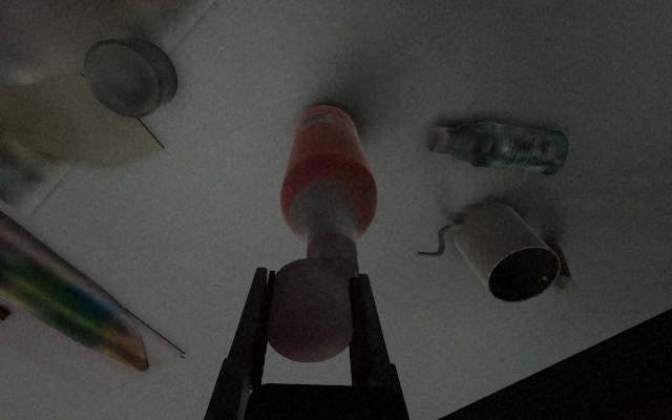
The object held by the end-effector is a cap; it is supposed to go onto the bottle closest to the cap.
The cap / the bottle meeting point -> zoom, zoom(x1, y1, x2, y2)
zoom(210, 200, 380, 370)
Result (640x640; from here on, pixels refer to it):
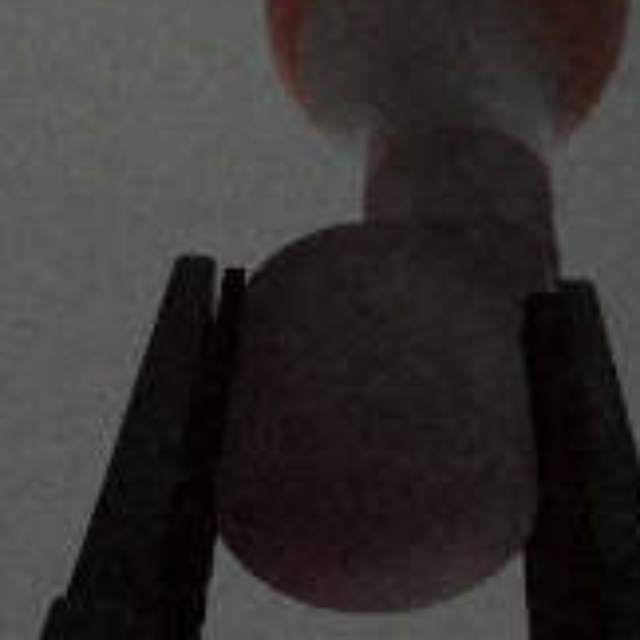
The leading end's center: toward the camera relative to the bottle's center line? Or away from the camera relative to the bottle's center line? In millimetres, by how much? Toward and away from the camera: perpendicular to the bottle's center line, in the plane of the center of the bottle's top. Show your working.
Leading end at (380, 340), bottle at (465, 293)
Gap along the axis ≈ 13.7 mm
Pushed straight on, it lands at (382, 256)
Its miss has a component of 40.0 px toward the camera
Scale that way ≈ 6.65 px/mm
Offset = 40.0 / 6.65 = 6.0 mm
Answer: toward, 6.0 mm
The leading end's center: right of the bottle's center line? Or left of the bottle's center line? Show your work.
Leading end at (380, 340), bottle at (465, 293)
Gap along the axis ≈ 13.7 mm
Pushed straight on, it lands at (382, 256)
Its miss has a component of 82.0 px left
Scale that way ≈ 8.54 px/mm
Offset = 82.0 / 8.54 = 9.6 mm
Answer: left
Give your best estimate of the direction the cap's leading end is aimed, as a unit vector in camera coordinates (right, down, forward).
[-0.05, -0.48, 0.87]
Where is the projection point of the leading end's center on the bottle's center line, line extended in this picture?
(471, 378)
